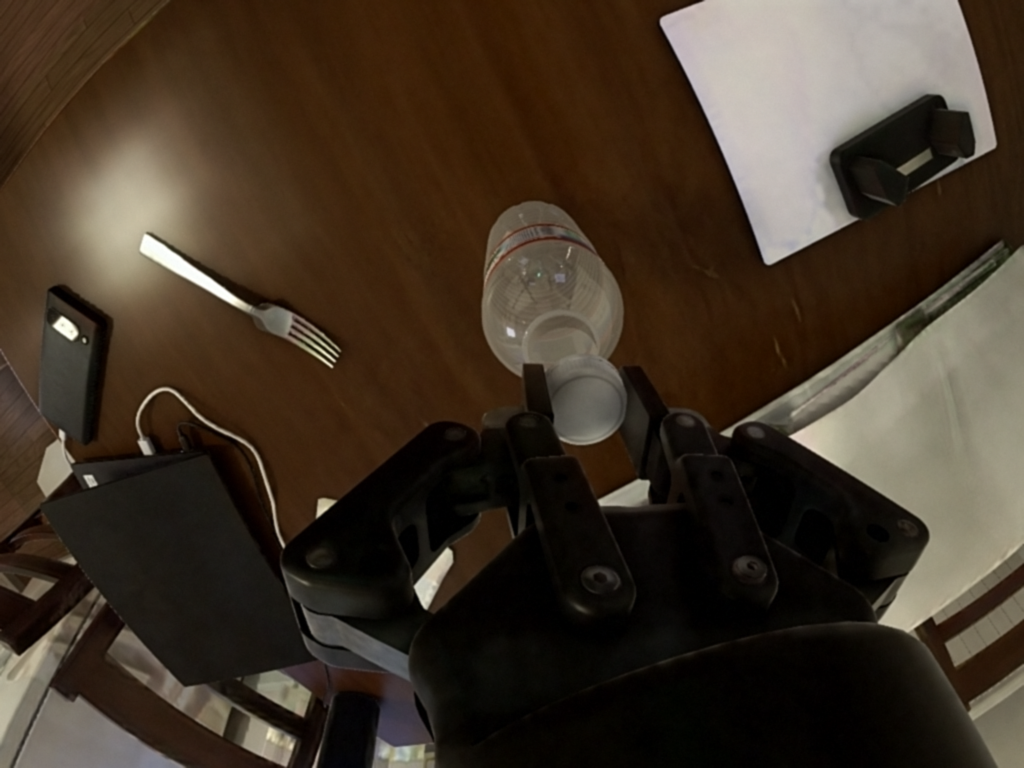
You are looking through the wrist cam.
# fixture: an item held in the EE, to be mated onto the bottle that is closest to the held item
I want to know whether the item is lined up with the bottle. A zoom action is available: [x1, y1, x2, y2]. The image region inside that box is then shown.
[490, 330, 640, 480]
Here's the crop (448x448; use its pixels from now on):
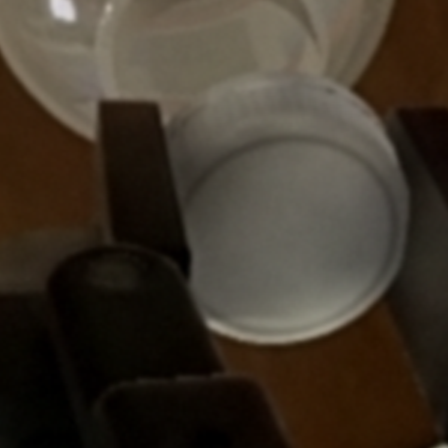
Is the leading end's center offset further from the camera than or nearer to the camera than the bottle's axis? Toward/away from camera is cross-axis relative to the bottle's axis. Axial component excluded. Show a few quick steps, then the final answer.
Leading end at (270, 187), bottle at (223, 87)
Gap along the axis ≈ 16.6 mm
Pushed straight on, it lands at (251, 121)
Its miss has a component of 40.2 px further from the camera
Scale that way ≈ 7.41 px/mm
Offset = 40.2 / 7.41 = 5.4 mm
=> further
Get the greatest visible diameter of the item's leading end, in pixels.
256 px
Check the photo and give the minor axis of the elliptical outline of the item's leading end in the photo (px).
224 px
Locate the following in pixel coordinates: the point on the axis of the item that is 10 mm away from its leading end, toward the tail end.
(283, 230)
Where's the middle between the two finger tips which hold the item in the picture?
(267, 179)
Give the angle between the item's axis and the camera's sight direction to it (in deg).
29°
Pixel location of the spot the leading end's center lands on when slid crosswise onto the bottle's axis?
(239, 151)
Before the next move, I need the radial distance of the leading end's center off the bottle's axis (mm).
5.9 mm
